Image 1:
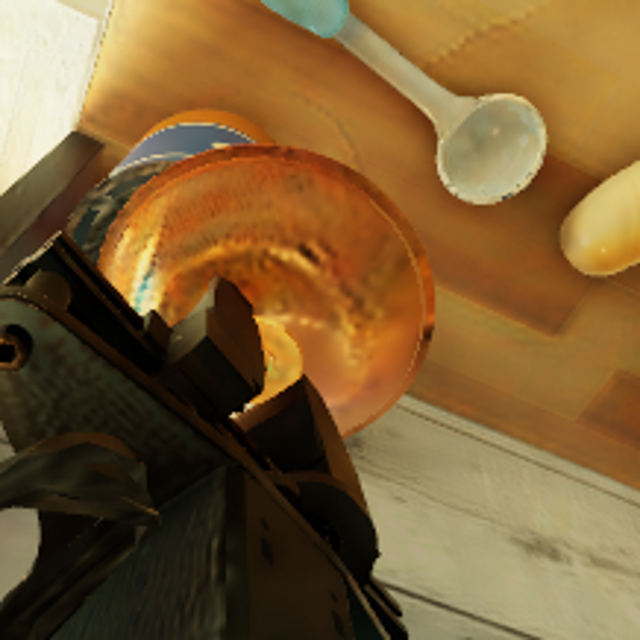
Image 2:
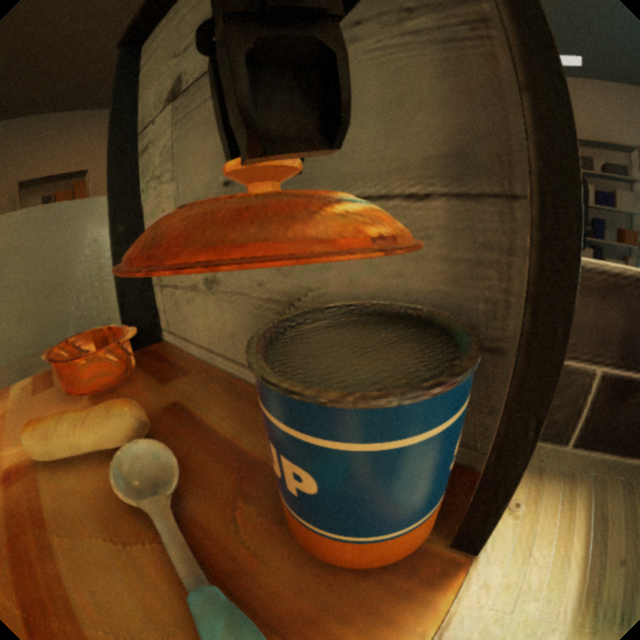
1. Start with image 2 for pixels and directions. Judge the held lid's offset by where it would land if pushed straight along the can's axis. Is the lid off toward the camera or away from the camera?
away from the camera

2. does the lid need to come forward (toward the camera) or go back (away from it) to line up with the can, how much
forward, 4.7 mm

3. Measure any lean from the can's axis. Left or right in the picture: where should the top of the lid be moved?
Left

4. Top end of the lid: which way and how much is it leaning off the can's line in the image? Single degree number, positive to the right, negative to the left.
2°

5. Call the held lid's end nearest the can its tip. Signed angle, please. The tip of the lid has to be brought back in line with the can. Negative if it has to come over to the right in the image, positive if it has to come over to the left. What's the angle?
-2°

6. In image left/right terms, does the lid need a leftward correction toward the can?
No

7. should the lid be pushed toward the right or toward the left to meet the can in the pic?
toward the right

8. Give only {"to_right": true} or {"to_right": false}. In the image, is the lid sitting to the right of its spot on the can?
{"to_right": false}
